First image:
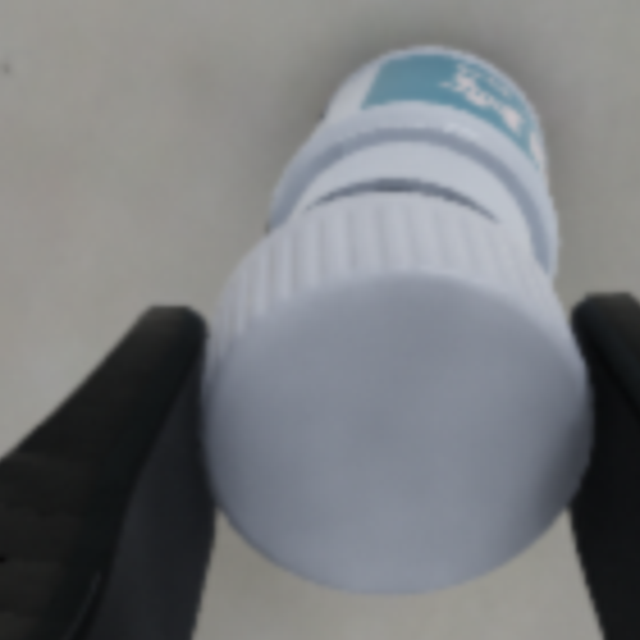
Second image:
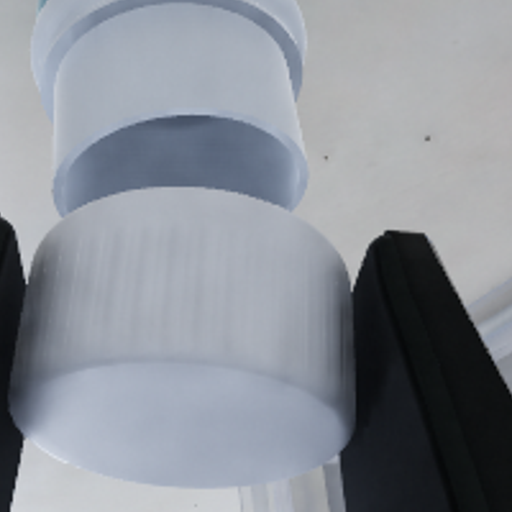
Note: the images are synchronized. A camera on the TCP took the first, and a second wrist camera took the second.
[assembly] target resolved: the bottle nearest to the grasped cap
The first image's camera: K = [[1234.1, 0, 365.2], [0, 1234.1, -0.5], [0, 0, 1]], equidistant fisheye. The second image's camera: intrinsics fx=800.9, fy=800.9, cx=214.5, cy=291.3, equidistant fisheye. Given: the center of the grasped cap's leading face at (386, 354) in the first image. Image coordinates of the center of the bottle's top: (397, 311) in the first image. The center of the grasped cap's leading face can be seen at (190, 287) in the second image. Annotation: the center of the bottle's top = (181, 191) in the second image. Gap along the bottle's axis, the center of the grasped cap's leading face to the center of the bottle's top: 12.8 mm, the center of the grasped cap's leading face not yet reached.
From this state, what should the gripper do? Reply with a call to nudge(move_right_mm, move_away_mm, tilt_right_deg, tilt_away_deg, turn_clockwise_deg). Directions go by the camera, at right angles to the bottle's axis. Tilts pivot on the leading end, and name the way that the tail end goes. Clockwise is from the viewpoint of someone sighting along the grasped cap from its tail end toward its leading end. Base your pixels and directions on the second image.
nudge(0.0, -0.4, 8, 5, 0)
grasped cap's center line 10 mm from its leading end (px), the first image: (393, 403)
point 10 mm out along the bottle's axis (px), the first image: (389, 346)
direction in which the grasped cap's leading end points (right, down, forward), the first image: [-0.05, -0.20, 0.98]
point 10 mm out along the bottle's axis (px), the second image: (188, 263)
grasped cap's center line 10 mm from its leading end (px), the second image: (184, 366)
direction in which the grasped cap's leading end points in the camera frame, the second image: [0.04, -0.84, 0.54]
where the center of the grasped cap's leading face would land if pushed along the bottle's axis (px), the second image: (181, 193)
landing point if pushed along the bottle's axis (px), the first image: (396, 308)
